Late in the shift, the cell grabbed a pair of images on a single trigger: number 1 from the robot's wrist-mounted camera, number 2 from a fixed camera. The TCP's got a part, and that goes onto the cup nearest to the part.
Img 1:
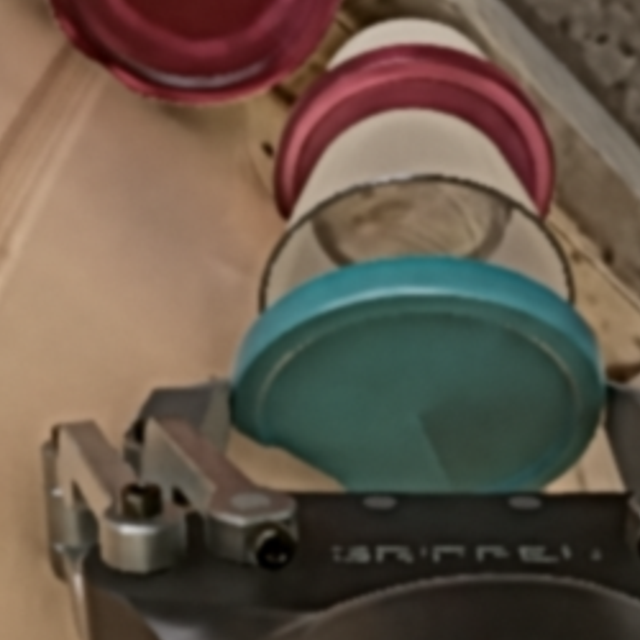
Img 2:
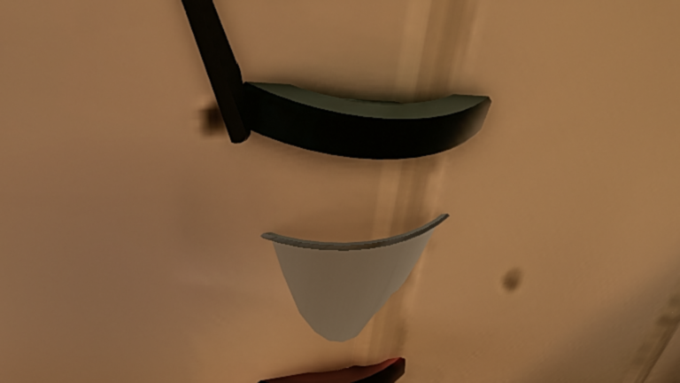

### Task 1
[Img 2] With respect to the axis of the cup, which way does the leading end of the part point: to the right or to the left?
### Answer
Left
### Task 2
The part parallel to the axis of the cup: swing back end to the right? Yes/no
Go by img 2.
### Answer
No
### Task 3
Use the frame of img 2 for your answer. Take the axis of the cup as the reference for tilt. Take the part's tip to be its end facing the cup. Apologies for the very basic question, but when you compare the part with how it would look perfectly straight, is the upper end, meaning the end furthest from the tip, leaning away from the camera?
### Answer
No
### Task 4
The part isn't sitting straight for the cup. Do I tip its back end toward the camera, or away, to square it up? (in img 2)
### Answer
Away
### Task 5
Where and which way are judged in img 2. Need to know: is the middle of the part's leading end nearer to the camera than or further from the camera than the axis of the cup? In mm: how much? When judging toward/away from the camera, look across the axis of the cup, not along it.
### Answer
Nearer, 1 mm
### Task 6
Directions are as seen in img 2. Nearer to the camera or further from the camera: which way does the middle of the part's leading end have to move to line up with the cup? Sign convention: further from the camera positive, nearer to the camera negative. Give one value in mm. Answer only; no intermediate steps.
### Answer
+1
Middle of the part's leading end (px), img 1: [417, 392]
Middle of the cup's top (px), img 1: [417, 314]
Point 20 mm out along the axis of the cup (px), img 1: [420, 368]
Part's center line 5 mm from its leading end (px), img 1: [417, 410]
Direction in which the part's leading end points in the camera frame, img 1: [0.00, -0.67, 0.75]
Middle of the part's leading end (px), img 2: [331, 50]
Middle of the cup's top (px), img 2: [327, 149]
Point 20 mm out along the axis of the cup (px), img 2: [333, 82]
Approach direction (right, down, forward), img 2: [-0.09, 0.79, 0.60]
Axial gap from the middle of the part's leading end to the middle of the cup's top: 29 mm
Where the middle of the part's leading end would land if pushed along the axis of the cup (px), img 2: [323, 150]
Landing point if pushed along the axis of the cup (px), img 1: [413, 312]
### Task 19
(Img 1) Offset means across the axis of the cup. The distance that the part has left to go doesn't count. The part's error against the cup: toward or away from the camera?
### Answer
Toward
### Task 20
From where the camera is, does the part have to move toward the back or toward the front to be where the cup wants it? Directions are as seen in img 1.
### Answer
back
